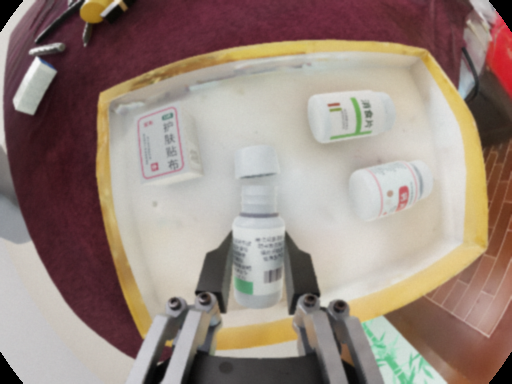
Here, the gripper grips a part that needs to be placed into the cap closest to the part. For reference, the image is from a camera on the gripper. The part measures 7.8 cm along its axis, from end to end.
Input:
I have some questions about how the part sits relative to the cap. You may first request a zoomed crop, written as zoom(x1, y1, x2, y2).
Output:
zoom(160, 120, 360, 320)
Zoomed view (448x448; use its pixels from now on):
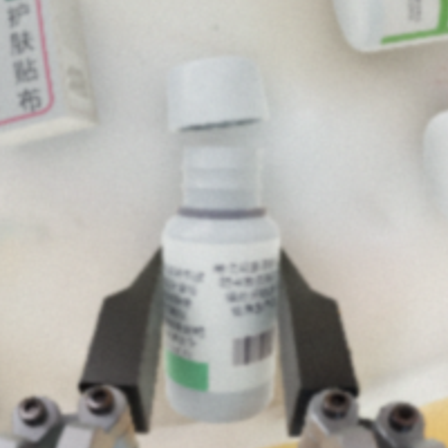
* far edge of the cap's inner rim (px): (219, 127)
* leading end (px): (222, 147)
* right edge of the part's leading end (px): (260, 148)
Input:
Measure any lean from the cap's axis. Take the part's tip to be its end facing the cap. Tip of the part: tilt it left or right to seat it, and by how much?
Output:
Left by 7°
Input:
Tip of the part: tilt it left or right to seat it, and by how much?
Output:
Left by 7°
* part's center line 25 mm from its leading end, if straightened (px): (232, 235)
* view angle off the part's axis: 89°
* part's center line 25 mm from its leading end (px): (221, 236)
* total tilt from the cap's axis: 7°
